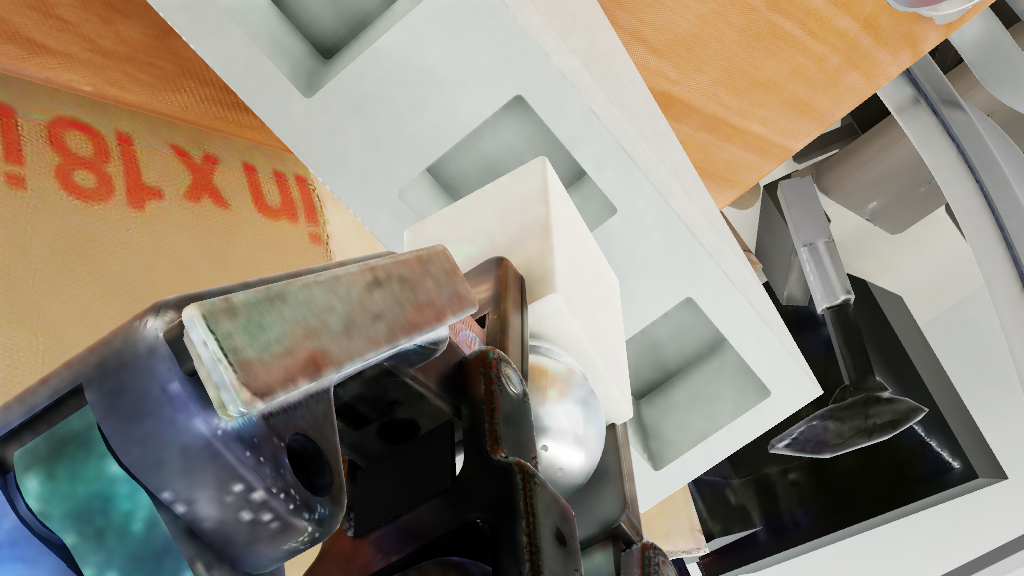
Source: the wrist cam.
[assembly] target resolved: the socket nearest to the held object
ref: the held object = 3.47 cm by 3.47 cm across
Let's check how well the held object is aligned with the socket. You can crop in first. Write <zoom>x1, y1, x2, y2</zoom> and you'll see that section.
<zoom>290, 60, 670, 440</zoom>
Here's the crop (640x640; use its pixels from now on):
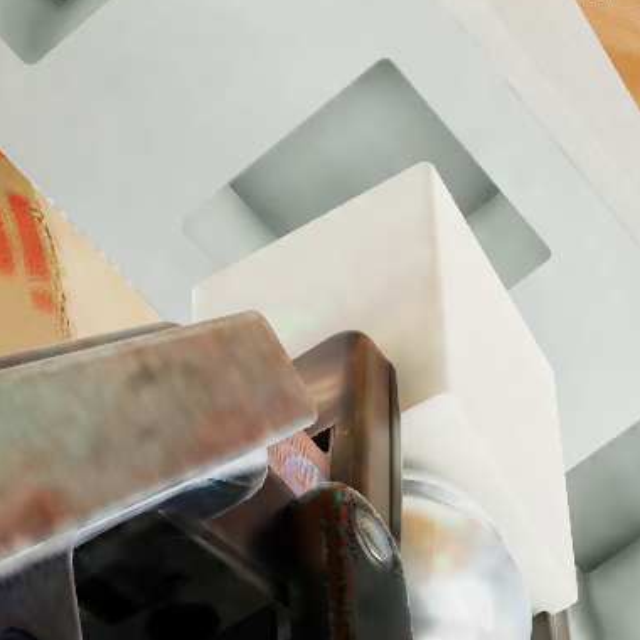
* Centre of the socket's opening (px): (366, 240)

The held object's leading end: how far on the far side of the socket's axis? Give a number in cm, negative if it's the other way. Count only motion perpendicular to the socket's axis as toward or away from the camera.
-0.03

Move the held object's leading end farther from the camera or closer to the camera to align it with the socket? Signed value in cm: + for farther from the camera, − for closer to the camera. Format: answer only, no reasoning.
0.03

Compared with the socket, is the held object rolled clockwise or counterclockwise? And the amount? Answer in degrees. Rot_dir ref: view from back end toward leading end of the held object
Clockwise, 10 degrees

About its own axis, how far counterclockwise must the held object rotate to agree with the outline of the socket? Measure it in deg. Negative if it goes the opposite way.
10
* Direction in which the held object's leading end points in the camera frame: [-0.03, -0.44, 0.90]
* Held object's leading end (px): (375, 330)

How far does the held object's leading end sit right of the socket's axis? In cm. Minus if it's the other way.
0.01
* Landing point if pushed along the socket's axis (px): (367, 238)
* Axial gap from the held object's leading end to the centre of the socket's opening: 3.33 cm
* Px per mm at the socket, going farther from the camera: 6.4
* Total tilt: 1 degree
